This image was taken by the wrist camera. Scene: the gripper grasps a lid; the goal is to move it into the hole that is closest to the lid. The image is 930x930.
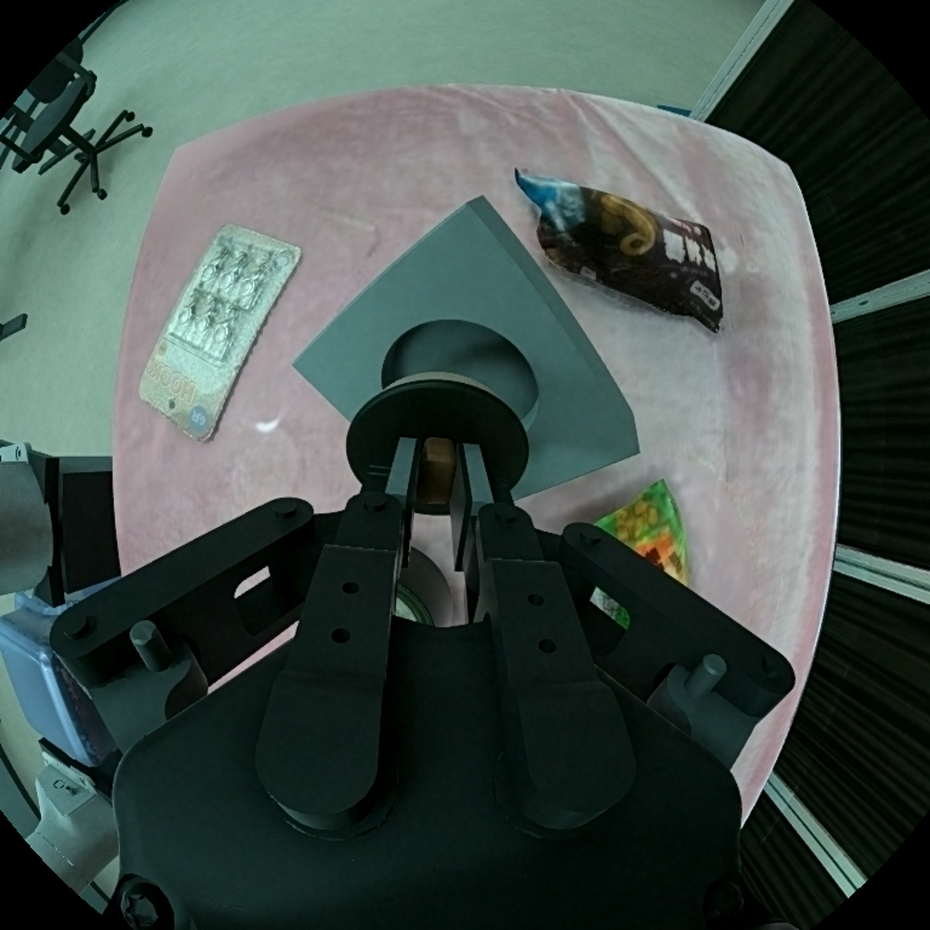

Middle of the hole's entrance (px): (457, 394)
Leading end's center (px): (438, 432)
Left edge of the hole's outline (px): (383, 363)
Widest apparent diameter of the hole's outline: 161 px
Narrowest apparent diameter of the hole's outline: 130 px
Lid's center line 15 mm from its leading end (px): (436, 463)
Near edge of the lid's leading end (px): (462, 374)
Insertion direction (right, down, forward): [0.22, -0.68, 0.70]
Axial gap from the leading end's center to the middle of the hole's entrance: 26.5 mm
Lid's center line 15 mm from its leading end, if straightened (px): (426, 461)
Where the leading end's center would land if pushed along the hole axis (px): (455, 391)
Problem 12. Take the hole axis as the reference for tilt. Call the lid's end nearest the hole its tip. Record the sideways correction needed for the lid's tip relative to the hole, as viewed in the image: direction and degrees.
Right, 13°
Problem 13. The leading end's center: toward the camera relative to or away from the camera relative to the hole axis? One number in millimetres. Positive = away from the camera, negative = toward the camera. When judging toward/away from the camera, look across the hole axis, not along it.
-0.9
